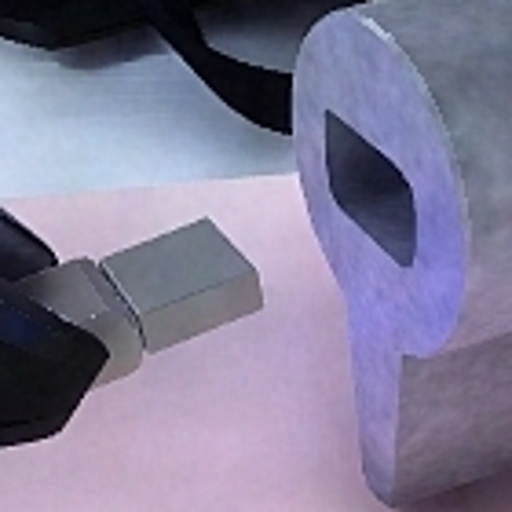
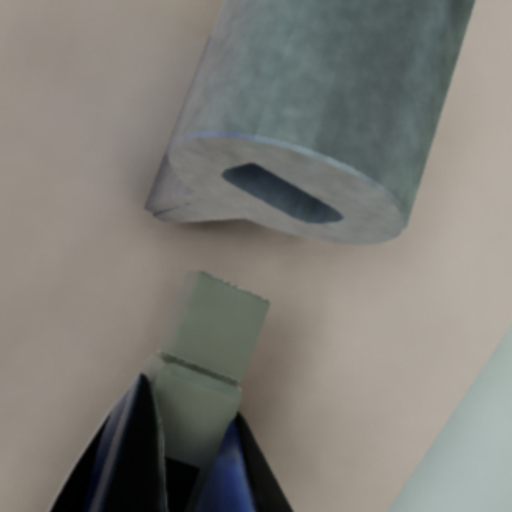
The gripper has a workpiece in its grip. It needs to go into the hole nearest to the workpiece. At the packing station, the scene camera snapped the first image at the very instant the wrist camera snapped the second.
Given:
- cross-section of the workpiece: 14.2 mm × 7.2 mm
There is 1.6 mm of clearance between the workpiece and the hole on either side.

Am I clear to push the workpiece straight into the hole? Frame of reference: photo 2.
Not yet. Tilt the workpiece's rear end 5° closer to the camera, pivoting on its leading end. Roll it 2° clockwise, as seen from its rear end. Move the workpiece 3 mm right and 3 mm closer to the camera. Then slide it straight in.
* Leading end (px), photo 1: [236, 260]
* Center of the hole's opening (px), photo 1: [367, 189]
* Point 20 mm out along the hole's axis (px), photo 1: [171, 248]
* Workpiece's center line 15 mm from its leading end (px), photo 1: [92, 318]
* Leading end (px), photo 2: [229, 284]
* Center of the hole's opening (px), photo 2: [282, 196]
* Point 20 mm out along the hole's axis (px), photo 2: [235, 334]
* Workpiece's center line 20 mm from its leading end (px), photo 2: [176, 423]
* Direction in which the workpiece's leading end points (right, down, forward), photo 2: [0.36, -0.93, 0.10]
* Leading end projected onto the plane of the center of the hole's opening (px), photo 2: [260, 196]
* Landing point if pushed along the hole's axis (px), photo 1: [363, 221]
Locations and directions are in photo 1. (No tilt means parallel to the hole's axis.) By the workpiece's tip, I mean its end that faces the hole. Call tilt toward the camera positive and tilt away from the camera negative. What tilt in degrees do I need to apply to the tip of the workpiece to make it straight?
-2°
